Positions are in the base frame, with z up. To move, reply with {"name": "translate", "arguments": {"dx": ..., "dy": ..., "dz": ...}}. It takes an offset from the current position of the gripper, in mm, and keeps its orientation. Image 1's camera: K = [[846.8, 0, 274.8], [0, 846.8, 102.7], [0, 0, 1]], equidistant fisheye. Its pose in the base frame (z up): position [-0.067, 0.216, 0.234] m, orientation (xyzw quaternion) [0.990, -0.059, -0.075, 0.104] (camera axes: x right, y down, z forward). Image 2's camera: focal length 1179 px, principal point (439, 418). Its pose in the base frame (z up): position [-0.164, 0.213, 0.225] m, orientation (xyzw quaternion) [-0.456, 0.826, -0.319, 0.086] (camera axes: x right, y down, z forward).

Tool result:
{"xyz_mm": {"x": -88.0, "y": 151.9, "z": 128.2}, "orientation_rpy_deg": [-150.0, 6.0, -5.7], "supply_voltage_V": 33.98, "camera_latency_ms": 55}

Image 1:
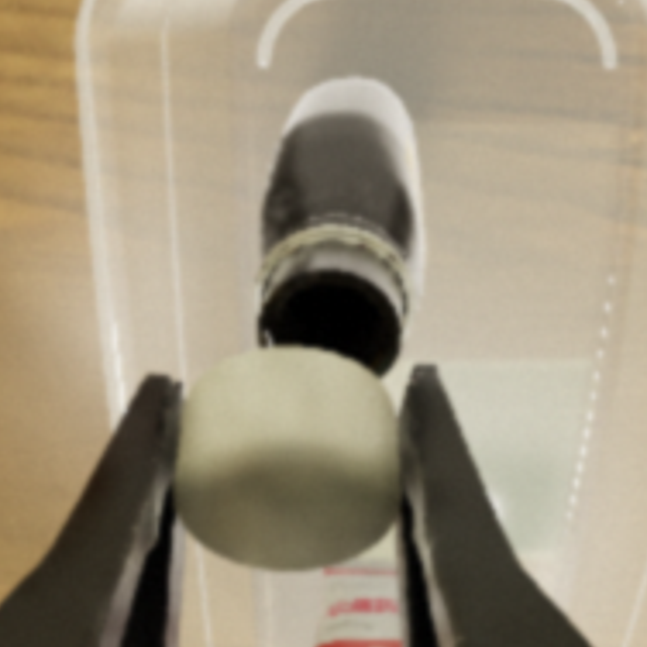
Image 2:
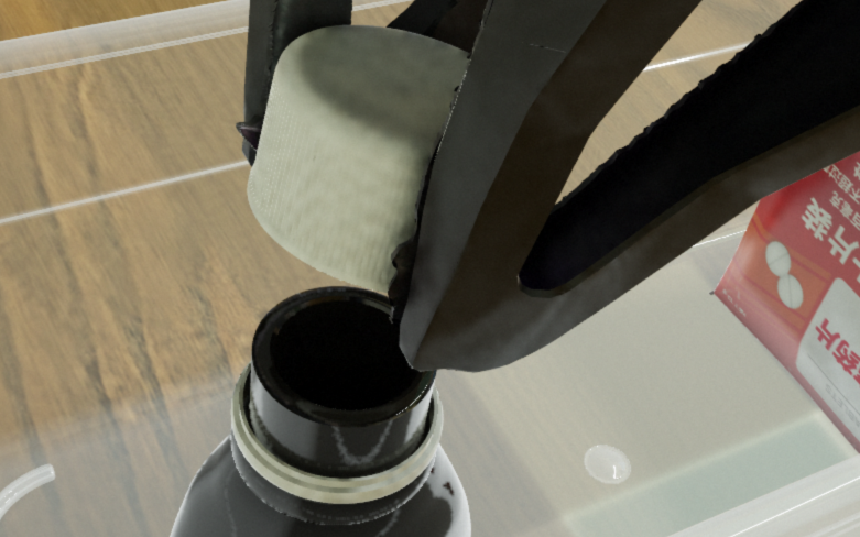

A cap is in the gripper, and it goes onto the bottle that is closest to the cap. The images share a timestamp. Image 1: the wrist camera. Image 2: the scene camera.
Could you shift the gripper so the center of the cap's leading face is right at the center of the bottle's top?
{"name": "translate", "arguments": {"dx": 3.3, "dy": -0.4, "dz": -26.7}}
